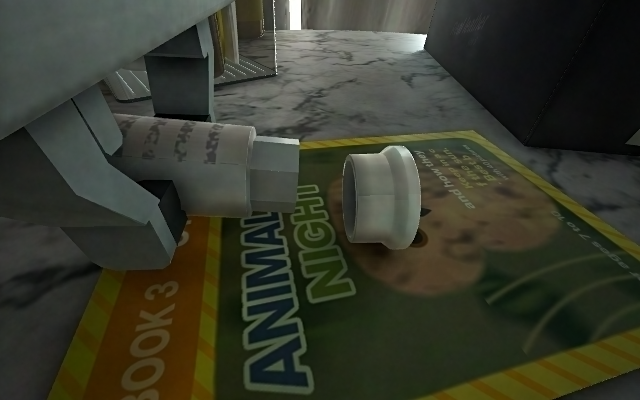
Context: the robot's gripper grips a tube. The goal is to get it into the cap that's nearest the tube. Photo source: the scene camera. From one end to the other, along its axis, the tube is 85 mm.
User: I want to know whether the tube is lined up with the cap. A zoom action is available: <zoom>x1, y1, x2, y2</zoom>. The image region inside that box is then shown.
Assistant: <zoom>70, 0, 410, 340</zoom>
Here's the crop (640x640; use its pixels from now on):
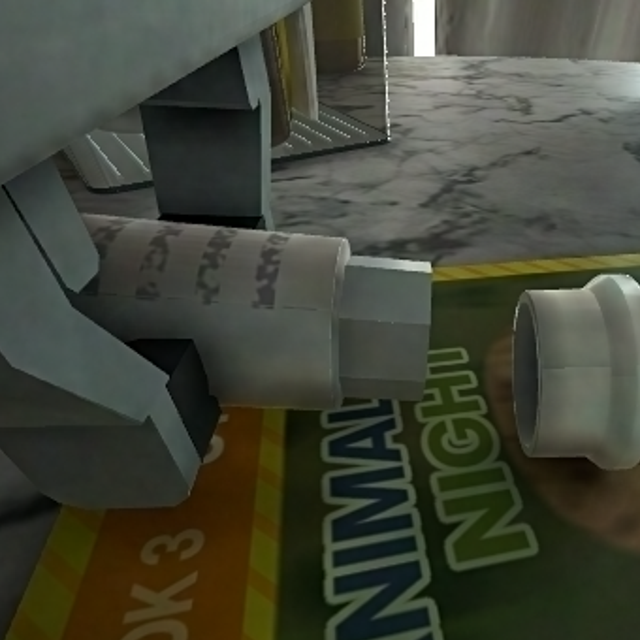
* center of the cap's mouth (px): (523, 374)
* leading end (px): (426, 331)
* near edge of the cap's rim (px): (538, 377)
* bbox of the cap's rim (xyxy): [513, 302, 538, 446]
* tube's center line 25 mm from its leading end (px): (275, 321)
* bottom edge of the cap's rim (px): (524, 445)
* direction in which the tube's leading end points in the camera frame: [0.99, 0.06, 0.15]
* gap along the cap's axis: 16.8 mm
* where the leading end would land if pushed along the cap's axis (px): (523, 330)
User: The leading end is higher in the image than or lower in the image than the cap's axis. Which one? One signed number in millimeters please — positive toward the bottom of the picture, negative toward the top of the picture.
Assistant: -7.7
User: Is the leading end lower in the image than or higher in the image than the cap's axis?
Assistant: higher
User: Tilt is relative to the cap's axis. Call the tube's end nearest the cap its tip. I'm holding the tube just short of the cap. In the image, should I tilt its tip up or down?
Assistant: Up
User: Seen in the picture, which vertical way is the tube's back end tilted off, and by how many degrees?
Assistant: Up, 5°
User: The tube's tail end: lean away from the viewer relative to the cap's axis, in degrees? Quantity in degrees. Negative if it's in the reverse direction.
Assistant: -5
